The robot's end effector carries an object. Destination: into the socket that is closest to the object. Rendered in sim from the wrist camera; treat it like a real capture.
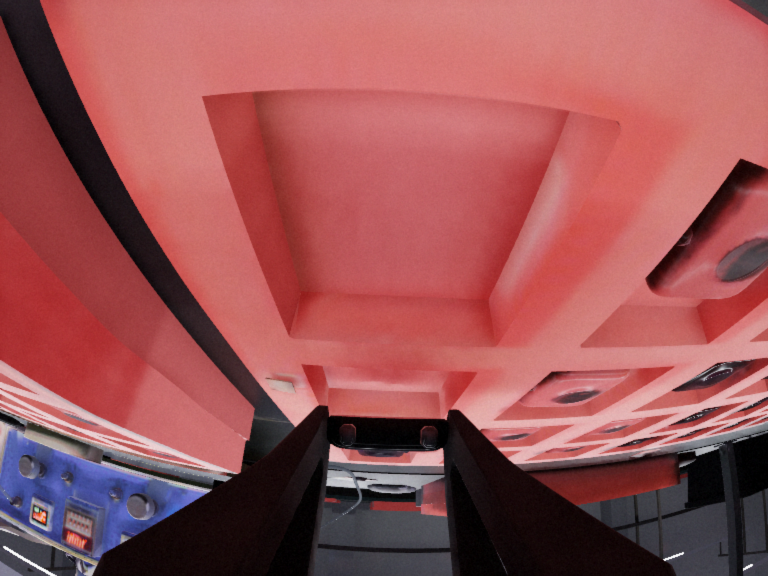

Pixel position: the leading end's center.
(386, 417)
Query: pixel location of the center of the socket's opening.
(385, 399)
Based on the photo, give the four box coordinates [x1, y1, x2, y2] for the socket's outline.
[300, 361, 479, 421]
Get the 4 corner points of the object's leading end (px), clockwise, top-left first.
(323, 415), (338, 414), (432, 417), (453, 419)
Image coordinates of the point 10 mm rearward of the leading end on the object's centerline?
(385, 448)
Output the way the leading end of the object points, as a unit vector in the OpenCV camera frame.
[0.03, -0.95, 0.31]
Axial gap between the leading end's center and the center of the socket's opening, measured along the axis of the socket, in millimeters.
7.8 mm
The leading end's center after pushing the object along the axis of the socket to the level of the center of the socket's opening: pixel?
(387, 393)
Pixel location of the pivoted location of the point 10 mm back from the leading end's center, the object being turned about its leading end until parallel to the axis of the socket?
(385, 448)
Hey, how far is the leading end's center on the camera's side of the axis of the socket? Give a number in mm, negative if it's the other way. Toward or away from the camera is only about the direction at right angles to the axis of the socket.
6.4
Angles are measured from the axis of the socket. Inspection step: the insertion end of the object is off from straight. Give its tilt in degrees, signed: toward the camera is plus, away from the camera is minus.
14°
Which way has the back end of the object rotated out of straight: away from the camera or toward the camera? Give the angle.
Away from the camera, 14°
